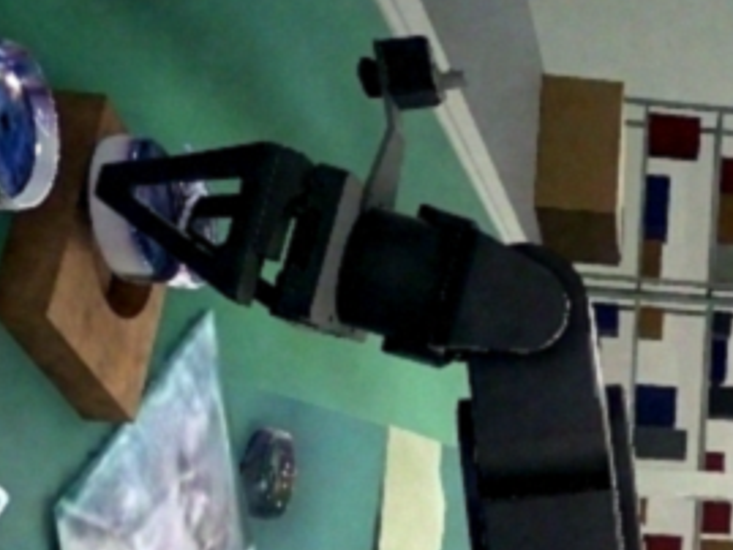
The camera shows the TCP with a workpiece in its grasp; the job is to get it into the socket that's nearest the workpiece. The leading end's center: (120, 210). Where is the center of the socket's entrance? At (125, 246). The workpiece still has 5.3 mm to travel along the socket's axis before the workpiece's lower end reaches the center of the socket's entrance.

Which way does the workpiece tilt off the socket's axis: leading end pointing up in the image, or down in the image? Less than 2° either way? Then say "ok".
down
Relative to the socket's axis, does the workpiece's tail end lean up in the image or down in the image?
up
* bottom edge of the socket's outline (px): (128, 319)
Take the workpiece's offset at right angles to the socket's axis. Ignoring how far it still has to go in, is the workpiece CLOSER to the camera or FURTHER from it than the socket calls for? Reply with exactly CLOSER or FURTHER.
CLOSER
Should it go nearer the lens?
No
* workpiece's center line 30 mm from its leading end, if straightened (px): (191, 216)
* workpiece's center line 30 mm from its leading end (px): (191, 212)
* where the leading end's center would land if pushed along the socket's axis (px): (108, 209)
